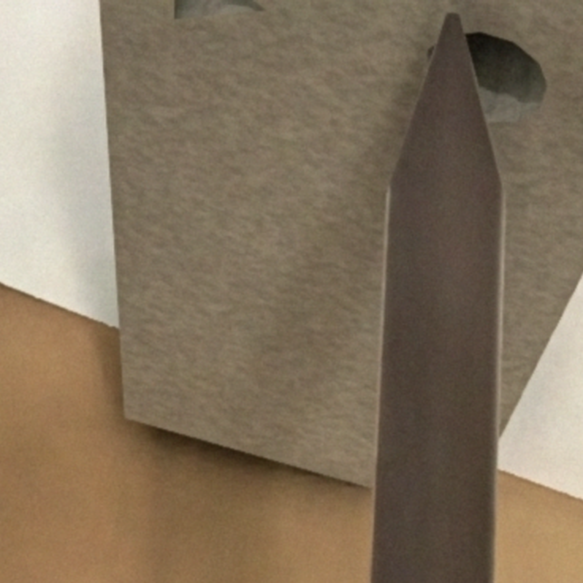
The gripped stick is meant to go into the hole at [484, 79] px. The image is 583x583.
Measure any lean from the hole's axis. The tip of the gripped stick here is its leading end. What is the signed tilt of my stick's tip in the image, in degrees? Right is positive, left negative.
-11°
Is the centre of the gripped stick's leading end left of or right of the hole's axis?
Left
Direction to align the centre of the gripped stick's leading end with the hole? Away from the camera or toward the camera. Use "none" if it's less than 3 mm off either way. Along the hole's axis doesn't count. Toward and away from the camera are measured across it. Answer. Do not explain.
Away
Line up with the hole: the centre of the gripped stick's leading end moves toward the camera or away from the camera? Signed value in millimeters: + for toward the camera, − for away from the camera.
-7.7
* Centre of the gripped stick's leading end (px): (452, 13)
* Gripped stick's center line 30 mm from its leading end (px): (438, 393)
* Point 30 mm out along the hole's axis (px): (396, 424)
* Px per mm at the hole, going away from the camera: 8.8
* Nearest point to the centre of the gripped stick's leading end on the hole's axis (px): (480, 96)
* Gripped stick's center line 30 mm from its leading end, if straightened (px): (355, 382)
